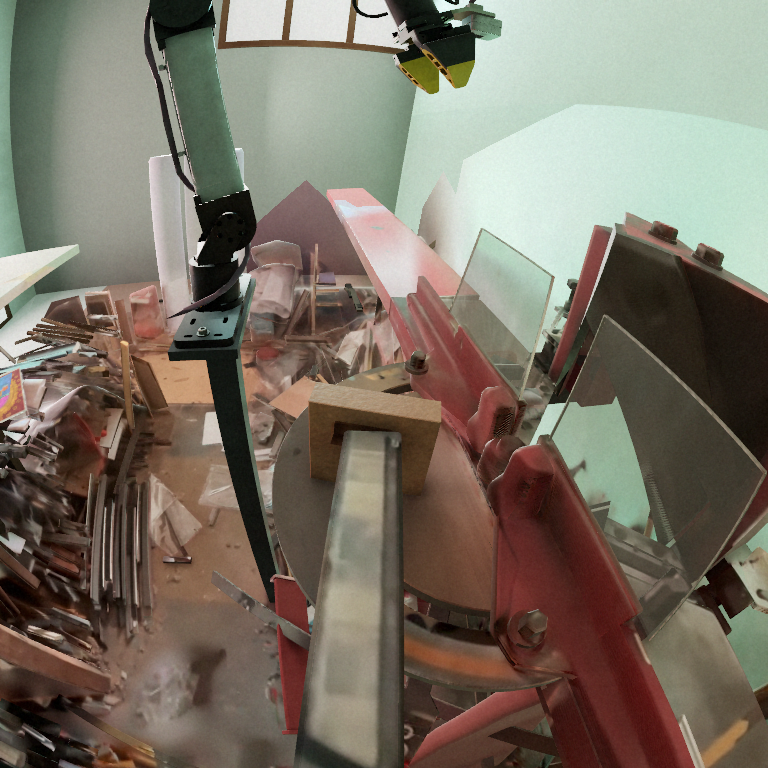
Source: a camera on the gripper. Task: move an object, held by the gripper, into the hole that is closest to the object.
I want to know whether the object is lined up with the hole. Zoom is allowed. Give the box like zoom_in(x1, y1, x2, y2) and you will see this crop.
zoom_in(220, 350, 490, 620)
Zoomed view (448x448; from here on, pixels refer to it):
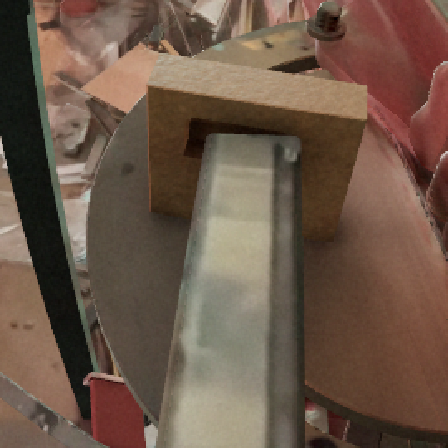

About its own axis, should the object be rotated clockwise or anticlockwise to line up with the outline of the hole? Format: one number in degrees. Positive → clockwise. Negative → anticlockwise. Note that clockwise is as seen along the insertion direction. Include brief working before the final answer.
Across its leading end, its midline runs from (204, 149) to (299, 152)
Matched to the hole, that would run from (204, 148) to (298, 154)
So it's rolled about 2° anticlockwise
Final answer: 2

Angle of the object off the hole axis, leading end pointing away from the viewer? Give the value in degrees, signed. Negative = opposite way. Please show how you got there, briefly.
Leading end at (252, 151)
50 mm back along its center line: (254, 250)
If it were straight, that would be at (230, 256)
The difference has a component of 8.5 px toward the viewer
At about 1.83 px/mm, that's 8.5 / 1.83 = 4.6 mm
Its rear end leans asin(4.6 / 50) = 5° that way, so its leading end points away from the viewer
Final answer: 5

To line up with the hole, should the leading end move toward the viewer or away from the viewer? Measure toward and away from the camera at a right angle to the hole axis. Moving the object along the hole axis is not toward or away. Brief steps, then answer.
Leading end at (252, 151), hole at (235, 145)
Gap along the axis ≈ 5.4 mm
Pushed straight in, it lands at (254, 141)
Its miss has a component of 7.3 px toward the viewer
Scale that way ≈ 1.86 px/mm
Offset = 7.3 / 1.86 = 3.9 mm
Final answer: Away

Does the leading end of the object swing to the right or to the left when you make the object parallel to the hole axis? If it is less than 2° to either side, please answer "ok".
Right

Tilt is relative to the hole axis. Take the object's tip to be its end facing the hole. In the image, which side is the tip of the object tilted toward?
Left
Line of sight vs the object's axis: 40°
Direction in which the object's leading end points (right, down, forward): [-0.04, -0.52, 0.85]
